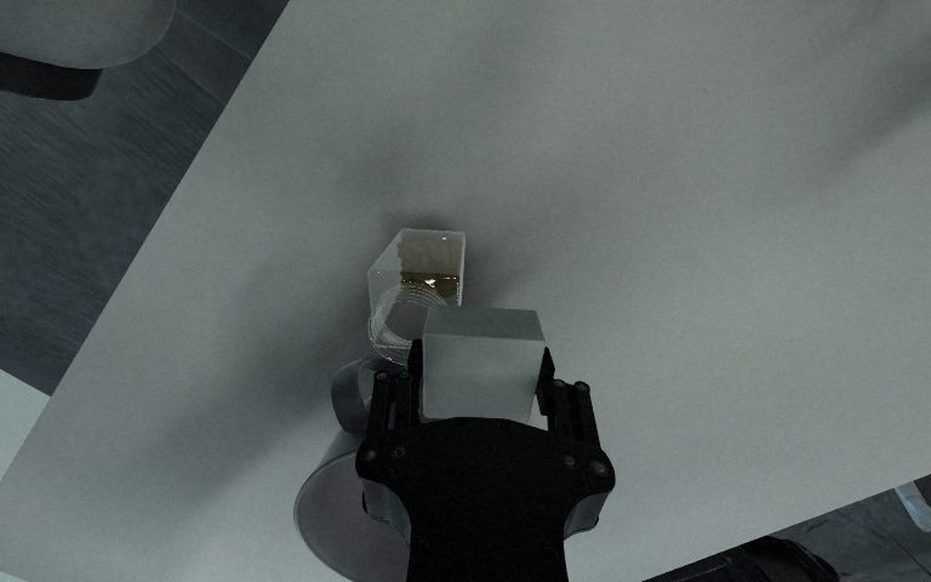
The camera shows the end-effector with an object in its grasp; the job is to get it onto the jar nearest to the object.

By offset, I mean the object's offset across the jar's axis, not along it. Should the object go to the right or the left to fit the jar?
It should go to the left.
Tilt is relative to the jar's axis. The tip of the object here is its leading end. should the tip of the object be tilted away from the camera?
yes
